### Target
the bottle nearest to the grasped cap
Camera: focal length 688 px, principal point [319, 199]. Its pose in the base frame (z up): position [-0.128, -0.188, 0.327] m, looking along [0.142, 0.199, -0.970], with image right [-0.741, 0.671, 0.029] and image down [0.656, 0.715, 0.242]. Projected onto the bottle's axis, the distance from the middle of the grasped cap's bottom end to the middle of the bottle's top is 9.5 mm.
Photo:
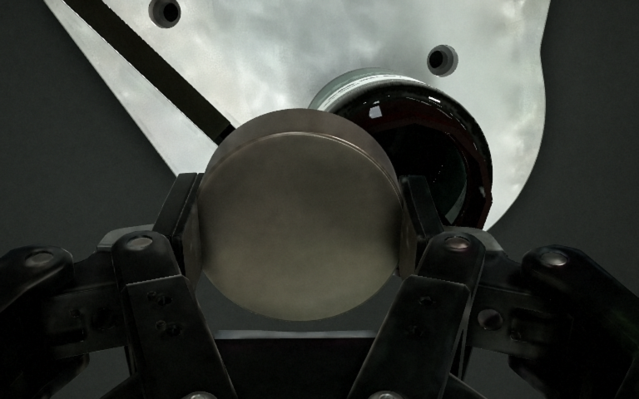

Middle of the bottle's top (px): [410, 199]
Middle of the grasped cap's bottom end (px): [300, 202]
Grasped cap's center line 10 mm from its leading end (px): [299, 219]
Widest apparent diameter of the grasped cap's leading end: 198 px
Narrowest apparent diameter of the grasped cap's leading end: 177 px
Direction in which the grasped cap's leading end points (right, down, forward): [0.00, -0.43, 0.90]
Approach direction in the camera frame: [-0.03, -0.24, 0.97]
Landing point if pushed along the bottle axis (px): [300, 194]

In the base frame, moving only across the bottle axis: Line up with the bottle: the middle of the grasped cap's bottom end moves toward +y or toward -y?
+y

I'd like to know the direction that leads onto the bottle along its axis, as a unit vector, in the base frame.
[0.00, 0.00, -1.00]

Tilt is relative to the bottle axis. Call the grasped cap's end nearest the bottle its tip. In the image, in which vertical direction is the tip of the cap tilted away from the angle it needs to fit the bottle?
Up

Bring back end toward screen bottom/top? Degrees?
Toward screen top, 12°

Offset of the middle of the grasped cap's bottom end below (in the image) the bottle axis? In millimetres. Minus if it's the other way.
-1.8

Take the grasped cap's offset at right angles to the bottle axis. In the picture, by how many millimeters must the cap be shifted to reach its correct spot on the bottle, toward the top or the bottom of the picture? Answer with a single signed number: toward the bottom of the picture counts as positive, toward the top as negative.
+1.8 mm

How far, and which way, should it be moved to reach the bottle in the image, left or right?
31.9 mm right

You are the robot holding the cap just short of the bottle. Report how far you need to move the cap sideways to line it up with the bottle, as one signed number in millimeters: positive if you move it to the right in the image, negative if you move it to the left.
+31.9 mm

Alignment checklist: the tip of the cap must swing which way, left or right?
left
